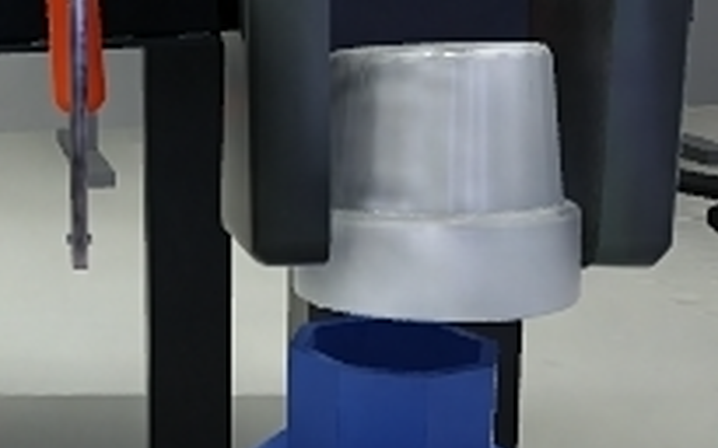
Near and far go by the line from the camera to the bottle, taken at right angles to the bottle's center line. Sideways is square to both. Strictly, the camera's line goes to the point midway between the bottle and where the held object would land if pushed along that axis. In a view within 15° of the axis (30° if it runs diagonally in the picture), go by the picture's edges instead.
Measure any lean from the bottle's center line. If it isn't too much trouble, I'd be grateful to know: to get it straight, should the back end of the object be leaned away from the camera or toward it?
Toward
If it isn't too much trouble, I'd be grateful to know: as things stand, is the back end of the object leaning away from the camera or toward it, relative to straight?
Away
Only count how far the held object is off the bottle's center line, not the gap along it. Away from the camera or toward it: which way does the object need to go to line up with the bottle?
away
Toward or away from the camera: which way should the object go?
Away from the camera
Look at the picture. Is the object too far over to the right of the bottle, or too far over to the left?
right
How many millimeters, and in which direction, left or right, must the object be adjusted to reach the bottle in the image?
3.3 mm, left
